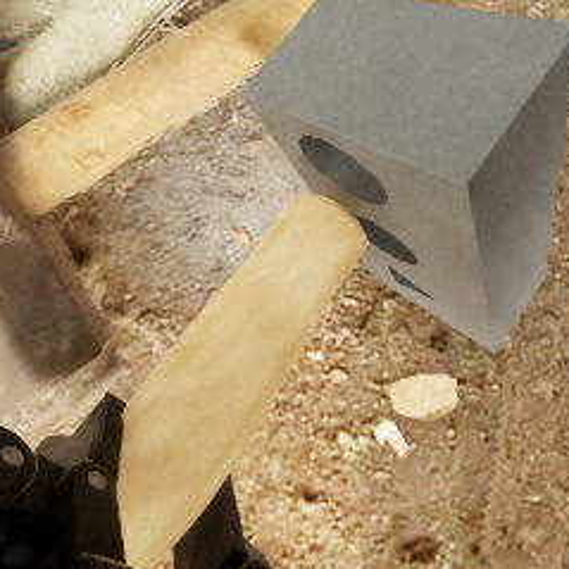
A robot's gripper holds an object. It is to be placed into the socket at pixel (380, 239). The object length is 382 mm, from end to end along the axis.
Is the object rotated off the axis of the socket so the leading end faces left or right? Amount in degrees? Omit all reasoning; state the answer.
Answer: Left, 3°
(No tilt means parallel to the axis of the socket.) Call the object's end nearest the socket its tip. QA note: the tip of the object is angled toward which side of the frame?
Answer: Left
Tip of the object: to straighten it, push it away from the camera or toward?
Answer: Toward
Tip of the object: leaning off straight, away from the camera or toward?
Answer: Away
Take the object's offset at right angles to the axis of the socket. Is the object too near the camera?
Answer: Yes
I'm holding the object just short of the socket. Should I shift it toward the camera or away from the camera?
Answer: I should shift it away from the camera.
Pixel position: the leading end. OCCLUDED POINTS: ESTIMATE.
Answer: (331,218)
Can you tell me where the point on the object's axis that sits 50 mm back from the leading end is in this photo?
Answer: (250,334)
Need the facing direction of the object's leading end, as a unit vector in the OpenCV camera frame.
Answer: [0.58, -0.75, 0.32]
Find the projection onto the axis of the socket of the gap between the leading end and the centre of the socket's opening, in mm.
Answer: 10 mm
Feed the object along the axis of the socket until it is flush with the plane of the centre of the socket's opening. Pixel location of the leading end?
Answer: (347,198)
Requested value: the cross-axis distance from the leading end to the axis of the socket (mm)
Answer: 30 mm
